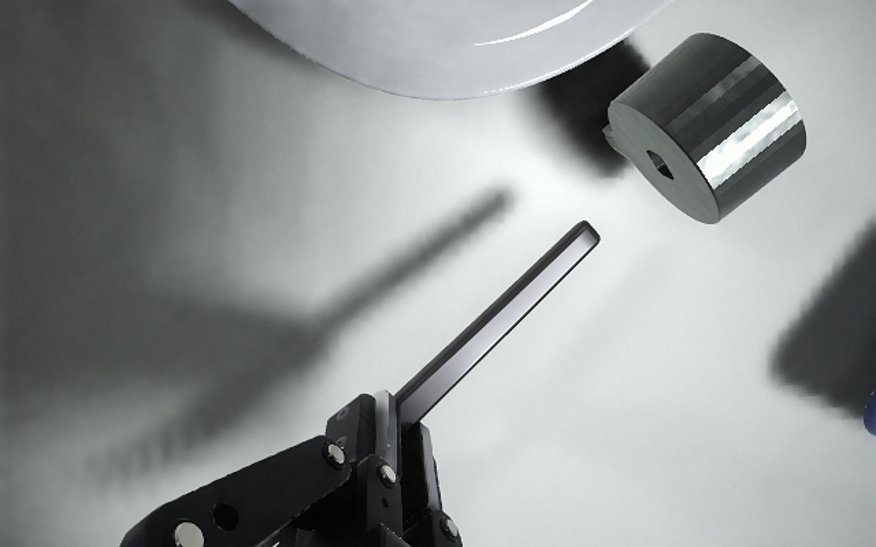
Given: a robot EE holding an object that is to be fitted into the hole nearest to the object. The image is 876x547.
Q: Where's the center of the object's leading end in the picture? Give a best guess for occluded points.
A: (593, 228)
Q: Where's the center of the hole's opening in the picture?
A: (660, 164)
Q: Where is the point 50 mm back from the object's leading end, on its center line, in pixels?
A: (484, 332)
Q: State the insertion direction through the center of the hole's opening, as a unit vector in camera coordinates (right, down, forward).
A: [0.76, -0.64, -0.12]
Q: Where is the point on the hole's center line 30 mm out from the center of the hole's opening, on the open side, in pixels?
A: (586, 225)
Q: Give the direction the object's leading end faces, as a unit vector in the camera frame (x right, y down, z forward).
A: [0.72, -0.69, 0.03]
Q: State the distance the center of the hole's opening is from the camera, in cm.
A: 20.2 cm
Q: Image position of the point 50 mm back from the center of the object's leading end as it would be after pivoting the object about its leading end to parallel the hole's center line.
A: (477, 322)
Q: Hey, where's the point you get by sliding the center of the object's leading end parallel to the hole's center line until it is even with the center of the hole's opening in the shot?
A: (663, 171)
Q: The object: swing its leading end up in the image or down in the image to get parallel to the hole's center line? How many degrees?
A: Down, 5°
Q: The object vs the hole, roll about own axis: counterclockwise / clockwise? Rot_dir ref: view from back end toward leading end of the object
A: Counterclockwise
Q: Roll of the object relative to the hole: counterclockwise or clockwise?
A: Counterclockwise
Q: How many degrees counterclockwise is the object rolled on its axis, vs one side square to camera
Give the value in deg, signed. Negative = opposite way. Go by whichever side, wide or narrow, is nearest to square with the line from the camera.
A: -20
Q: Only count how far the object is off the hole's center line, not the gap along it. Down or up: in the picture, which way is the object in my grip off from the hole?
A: down
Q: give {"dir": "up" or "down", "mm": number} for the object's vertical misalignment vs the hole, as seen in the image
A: {"dir": "down", "mm": 2}
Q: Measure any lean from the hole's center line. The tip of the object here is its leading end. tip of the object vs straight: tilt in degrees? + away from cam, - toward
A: +9°
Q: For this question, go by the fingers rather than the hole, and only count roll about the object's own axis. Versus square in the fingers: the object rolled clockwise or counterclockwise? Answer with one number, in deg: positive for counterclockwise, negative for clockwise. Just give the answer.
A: 9
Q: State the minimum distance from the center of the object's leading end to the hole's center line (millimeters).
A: 3 mm
